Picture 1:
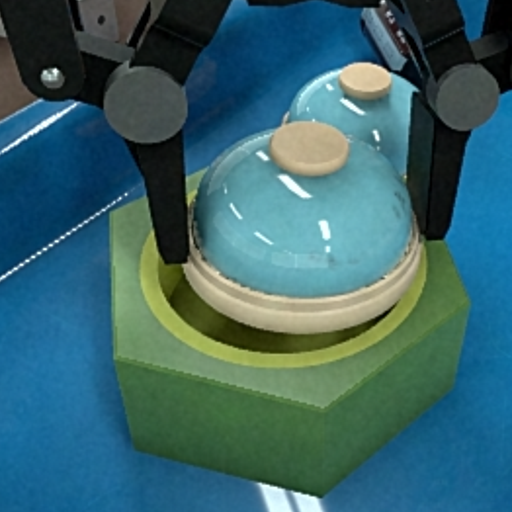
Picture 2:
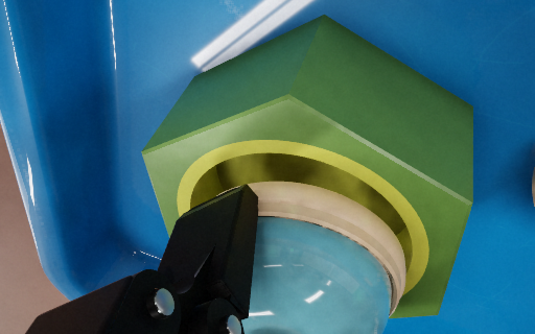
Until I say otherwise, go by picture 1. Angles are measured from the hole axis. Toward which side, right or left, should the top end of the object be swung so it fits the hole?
left

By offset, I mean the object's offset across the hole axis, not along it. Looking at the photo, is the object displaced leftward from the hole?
No

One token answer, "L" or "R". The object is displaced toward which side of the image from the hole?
R

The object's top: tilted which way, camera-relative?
Away from the camera.
